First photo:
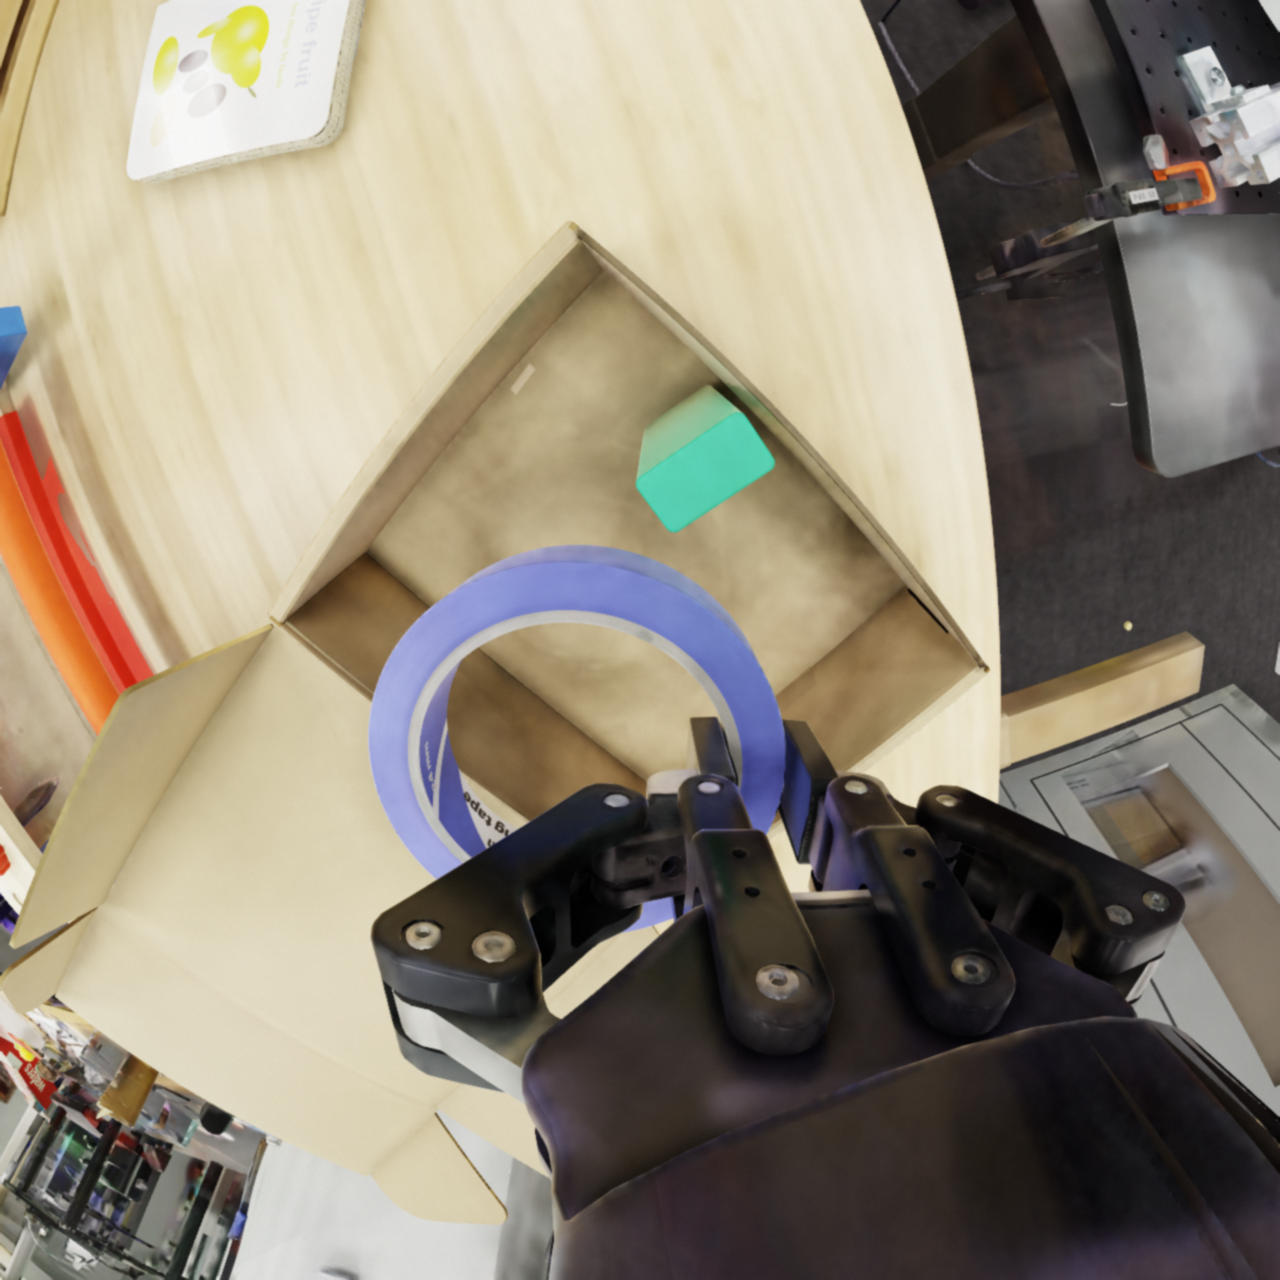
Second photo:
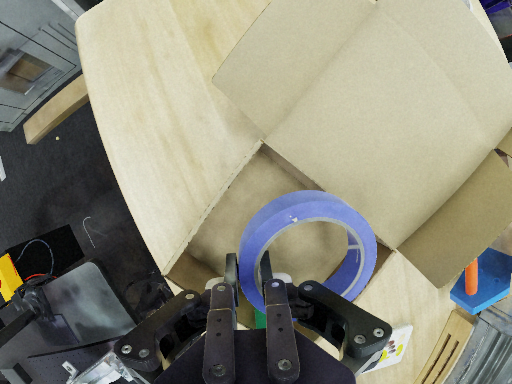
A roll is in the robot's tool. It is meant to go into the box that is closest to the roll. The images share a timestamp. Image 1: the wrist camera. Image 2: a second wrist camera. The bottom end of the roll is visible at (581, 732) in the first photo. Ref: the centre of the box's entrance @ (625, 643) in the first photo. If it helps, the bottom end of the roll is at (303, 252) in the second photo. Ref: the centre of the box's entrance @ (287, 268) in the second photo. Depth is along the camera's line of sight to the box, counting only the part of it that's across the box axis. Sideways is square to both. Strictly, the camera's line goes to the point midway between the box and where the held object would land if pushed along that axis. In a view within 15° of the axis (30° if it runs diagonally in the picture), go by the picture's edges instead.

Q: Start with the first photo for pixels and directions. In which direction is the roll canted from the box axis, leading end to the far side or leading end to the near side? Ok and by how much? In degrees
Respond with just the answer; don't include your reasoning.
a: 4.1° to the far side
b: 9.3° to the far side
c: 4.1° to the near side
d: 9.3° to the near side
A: b
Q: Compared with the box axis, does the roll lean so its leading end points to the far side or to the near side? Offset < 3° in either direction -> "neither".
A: Far side
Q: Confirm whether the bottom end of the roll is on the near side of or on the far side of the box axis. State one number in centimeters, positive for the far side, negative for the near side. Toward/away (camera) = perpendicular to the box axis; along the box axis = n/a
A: 2.08
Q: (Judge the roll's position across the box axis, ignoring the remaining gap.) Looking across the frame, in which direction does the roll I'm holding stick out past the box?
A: To the left.
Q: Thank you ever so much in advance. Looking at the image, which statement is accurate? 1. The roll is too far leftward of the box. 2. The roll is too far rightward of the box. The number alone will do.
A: 1
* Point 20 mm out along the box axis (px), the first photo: (621, 678)
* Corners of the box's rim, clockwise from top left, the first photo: (582, 233), (981, 660), (654, 905), (278, 625)
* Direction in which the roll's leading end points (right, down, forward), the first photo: [0.00, -0.29, 0.96]
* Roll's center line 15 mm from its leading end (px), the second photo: (308, 262)
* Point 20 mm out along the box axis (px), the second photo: (292, 278)
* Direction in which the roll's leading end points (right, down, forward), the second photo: [-0.05, -0.27, 0.96]
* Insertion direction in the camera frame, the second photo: [-0.06, -0.11, 0.99]
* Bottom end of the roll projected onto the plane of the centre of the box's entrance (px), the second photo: (299, 246)
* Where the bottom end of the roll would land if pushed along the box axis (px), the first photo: (587, 701)
